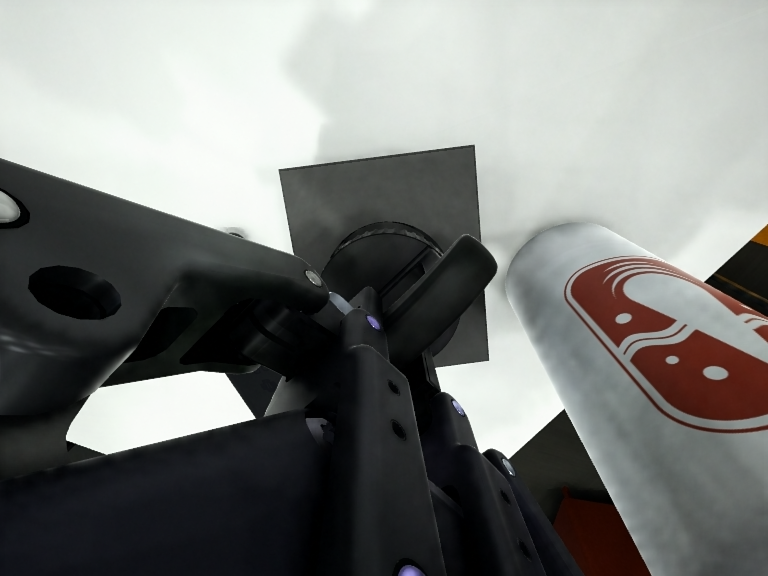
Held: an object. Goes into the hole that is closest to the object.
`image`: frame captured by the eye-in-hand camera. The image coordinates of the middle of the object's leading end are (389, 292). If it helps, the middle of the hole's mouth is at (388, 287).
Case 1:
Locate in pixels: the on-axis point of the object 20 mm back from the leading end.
(387, 305)

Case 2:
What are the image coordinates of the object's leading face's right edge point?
(453, 293)

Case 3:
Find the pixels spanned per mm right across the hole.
1.8

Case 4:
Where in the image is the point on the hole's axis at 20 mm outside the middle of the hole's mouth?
(390, 294)

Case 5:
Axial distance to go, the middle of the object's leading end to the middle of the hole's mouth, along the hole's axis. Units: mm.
Can't tell exactly from nearly end-on: roughly 0 to 16 mm. A side view would help.

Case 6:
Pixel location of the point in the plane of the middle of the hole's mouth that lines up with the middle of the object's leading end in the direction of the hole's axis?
(388, 288)

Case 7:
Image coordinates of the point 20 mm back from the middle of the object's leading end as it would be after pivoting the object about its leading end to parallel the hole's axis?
(391, 300)

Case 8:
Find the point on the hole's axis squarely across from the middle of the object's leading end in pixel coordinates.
(389, 290)

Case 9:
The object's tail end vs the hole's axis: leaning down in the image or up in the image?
down

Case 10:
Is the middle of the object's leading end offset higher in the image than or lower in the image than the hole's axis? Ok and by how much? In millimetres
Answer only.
lower, 1 mm

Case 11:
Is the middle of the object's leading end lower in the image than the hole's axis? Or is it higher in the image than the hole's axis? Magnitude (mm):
lower, 1 mm

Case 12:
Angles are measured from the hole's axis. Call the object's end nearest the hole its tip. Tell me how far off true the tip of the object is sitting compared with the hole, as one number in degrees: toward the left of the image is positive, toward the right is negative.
-5°

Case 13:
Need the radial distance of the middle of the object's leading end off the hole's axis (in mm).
1 mm
